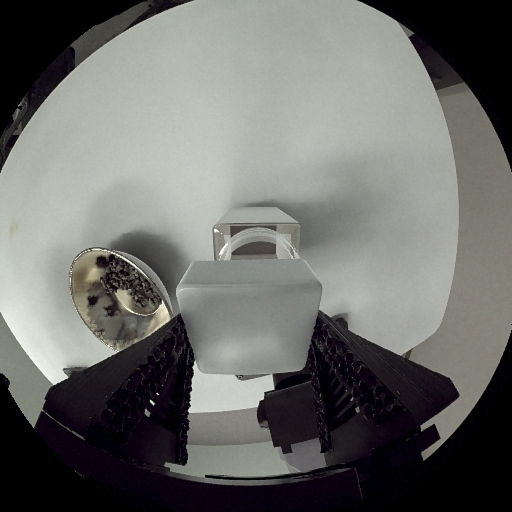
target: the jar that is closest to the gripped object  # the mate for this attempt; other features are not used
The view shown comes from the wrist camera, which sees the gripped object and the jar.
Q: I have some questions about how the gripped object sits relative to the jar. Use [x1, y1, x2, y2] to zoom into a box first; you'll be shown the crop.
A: [140, 200, 360, 420]
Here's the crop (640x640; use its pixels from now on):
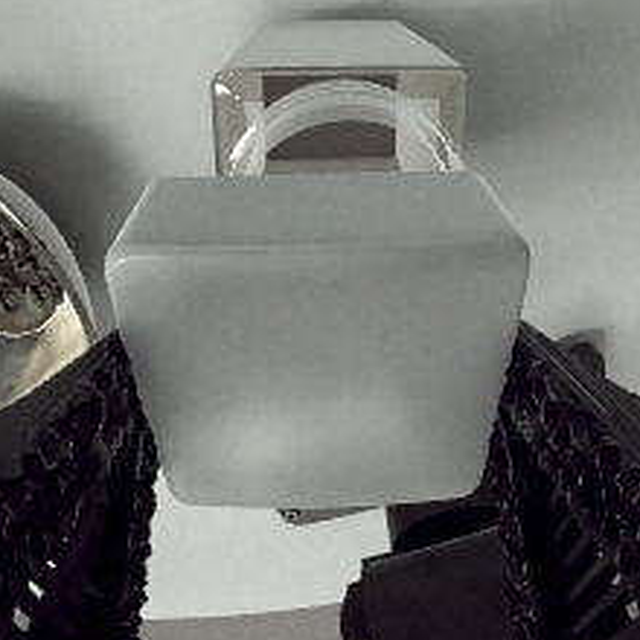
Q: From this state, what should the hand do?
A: Shift the gripped object 7.1 mm right and 11.6 mm closer to the camera. Then guide it straight on.
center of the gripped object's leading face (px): (319, 316)
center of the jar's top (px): (349, 231)
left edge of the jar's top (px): (219, 240)
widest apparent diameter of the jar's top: 255 px
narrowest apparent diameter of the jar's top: 225 px
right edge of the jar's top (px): (476, 220)
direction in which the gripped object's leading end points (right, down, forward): [-0.05, -0.37, 0.93]
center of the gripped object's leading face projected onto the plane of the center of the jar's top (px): (318, 283)
